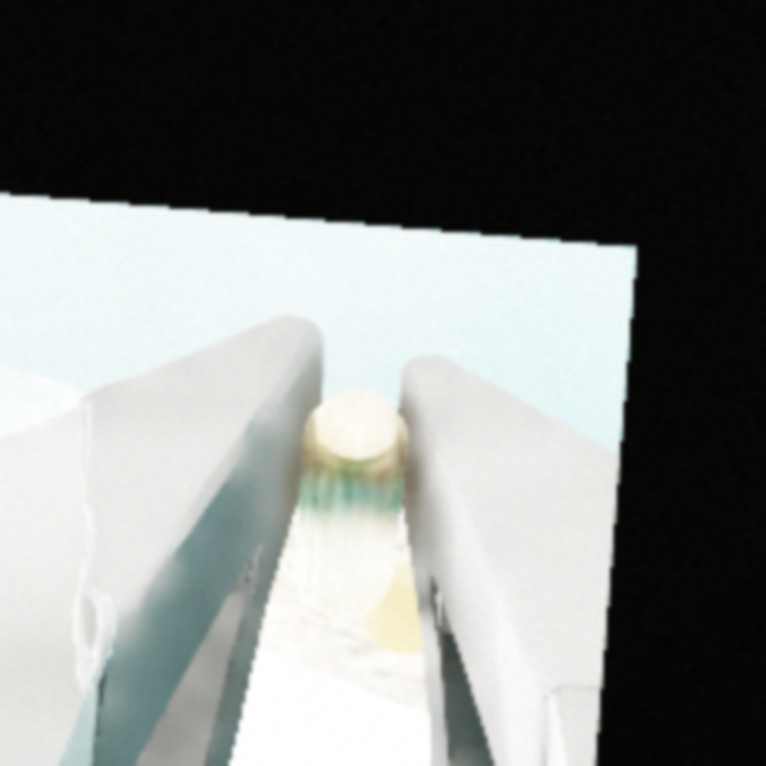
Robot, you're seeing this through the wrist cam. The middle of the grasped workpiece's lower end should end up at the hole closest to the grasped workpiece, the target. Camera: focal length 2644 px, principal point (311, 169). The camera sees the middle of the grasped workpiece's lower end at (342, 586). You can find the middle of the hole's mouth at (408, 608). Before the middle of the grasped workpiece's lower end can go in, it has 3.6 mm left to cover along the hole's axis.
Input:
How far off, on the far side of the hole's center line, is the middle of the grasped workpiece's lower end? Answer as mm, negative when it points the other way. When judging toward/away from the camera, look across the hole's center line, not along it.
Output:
2

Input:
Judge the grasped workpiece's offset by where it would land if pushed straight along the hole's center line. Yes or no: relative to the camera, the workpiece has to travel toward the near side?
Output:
Yes

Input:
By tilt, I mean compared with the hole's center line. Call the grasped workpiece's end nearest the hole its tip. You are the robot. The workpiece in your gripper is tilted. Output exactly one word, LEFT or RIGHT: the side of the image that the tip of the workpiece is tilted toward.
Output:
LEFT

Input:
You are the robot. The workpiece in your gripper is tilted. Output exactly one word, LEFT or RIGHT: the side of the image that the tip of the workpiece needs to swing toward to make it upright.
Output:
RIGHT
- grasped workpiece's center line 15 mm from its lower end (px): (351, 490)
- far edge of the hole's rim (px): (393, 565)
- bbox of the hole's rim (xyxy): [358, 563, 457, 654]
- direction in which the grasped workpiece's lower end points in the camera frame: [-0.04, 0.60, 0.80]
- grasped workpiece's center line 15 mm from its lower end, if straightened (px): (309, 497)
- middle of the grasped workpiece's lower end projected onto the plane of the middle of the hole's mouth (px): (349, 605)
